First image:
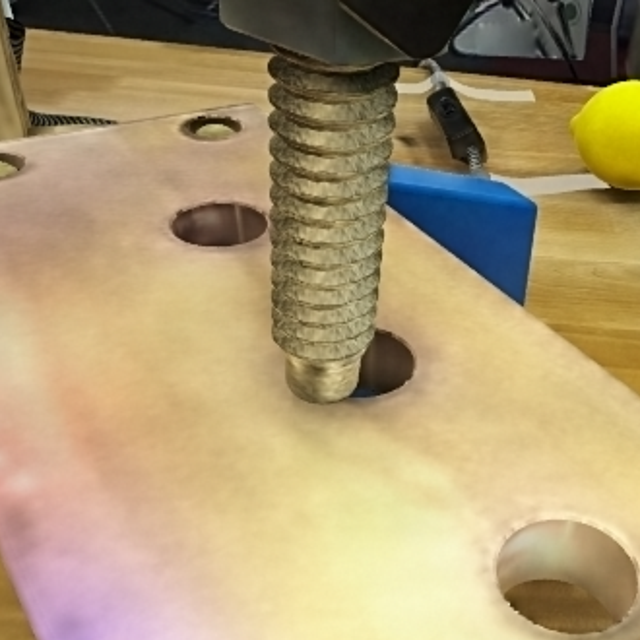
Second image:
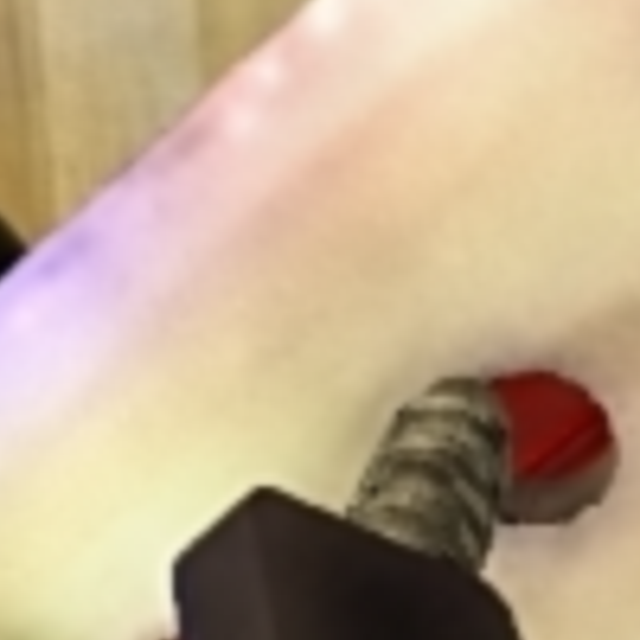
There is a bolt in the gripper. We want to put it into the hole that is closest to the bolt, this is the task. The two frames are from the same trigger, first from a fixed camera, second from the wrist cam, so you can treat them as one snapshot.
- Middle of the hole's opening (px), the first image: (358, 360)
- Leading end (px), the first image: (321, 383)
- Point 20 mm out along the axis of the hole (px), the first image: (355, 215)
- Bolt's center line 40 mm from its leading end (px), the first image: (334, 38)
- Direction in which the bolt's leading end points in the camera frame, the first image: [-0.18, 0.71, 0.68]
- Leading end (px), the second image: (463, 416)
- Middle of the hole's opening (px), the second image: (534, 450)
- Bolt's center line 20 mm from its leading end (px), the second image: (418, 528)
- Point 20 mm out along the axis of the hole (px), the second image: (511, 548)
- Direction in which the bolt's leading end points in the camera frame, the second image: [0.20, -0.23, 0.95]
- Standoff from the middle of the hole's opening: 0.0009 m
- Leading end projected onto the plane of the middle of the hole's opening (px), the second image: (464, 413)
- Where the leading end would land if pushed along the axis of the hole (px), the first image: (322, 388)

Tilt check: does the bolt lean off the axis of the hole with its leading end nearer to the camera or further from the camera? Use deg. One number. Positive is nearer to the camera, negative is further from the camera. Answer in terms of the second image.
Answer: 5

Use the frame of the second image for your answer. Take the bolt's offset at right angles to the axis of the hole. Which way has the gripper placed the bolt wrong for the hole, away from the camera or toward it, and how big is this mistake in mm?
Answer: Toward the camera, 1.4 mm.

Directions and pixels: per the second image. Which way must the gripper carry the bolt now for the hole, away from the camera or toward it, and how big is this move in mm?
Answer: Away from the camera, 1.4 mm.

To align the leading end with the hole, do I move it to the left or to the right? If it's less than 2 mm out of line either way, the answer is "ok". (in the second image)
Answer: Right

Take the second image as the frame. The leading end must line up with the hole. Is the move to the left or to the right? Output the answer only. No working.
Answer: Right

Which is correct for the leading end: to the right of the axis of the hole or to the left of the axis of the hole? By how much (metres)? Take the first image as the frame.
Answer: Left, 0.0045 m

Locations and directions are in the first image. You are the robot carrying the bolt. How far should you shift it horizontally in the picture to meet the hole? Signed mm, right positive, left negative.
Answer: +4.5 mm
